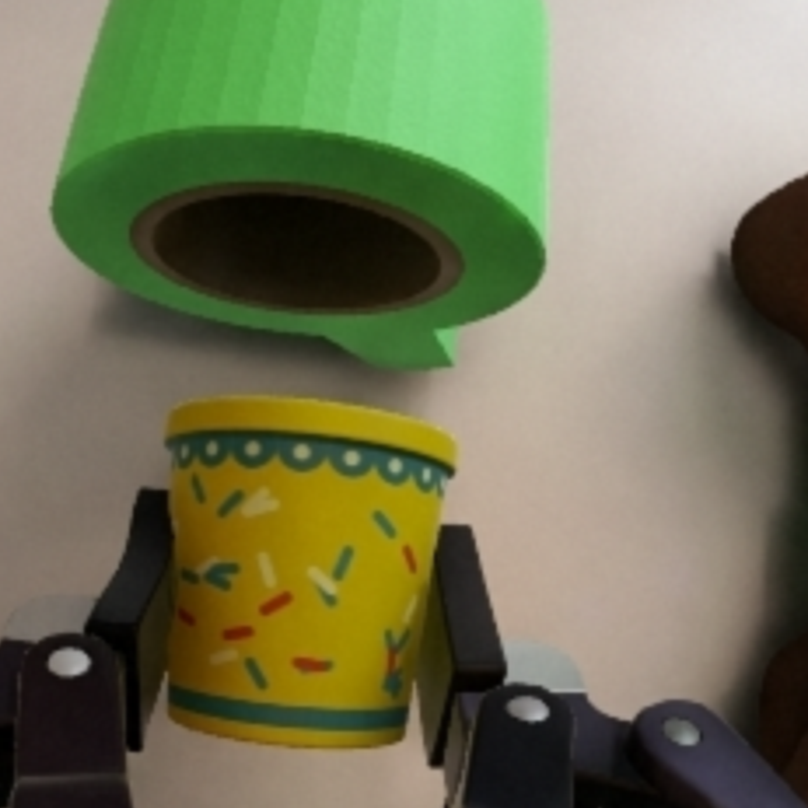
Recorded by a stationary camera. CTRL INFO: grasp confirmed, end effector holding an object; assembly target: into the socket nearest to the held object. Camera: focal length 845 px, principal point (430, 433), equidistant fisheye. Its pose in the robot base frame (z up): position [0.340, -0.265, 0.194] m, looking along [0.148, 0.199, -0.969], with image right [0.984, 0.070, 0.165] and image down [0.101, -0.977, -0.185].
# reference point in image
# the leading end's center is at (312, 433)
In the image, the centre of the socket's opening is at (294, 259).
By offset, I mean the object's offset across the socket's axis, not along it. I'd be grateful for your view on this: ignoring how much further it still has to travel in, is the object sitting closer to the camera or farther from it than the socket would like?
farther
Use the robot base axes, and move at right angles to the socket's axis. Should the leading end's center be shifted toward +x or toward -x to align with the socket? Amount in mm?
6 mm -x
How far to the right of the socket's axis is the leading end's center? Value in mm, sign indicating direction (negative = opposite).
6
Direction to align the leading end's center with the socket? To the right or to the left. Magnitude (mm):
6 mm left
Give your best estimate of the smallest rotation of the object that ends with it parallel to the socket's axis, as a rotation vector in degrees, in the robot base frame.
[1, 0, 0]
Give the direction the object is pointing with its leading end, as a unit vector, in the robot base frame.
[0.01, 1.00, -0.01]
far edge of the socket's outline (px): (291, 307)
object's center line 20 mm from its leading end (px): (299, 557)
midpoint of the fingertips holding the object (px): (298, 557)
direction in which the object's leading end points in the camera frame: [0.08, -0.97, 0.21]
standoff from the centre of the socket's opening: 28 mm
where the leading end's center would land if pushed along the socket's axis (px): (329, 270)
